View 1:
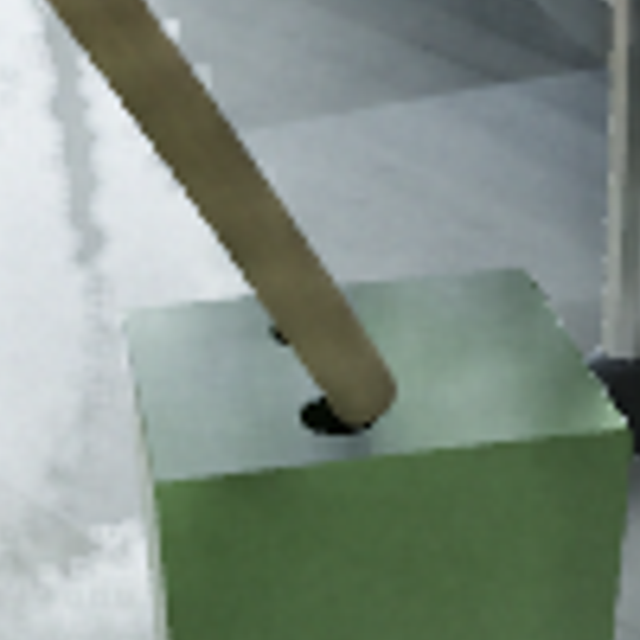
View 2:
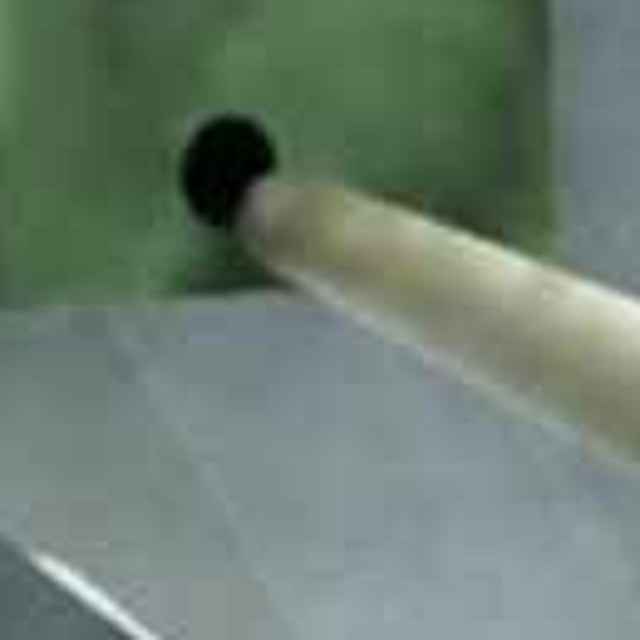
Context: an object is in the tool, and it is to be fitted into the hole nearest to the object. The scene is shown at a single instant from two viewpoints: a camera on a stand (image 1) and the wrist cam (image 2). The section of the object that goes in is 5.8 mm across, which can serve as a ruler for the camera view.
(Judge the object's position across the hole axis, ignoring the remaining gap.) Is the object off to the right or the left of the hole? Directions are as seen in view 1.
It's off to the right.

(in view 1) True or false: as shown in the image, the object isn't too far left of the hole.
True

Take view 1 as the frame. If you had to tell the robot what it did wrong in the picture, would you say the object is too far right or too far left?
I'd say it's too far right.

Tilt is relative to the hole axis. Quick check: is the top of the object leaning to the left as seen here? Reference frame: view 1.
Yes.

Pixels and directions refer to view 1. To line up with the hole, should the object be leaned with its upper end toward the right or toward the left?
Its upper end should be leaned toward the right.

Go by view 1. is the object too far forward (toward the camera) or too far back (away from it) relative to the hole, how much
too far forward, 2.2 mm

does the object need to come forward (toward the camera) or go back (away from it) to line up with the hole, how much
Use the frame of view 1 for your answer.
back, 2.2 mm

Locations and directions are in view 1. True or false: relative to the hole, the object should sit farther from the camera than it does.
True

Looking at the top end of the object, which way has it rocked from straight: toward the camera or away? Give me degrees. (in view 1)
Toward the camera, 5°

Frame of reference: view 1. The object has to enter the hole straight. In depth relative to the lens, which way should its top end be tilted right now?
Away from the lens
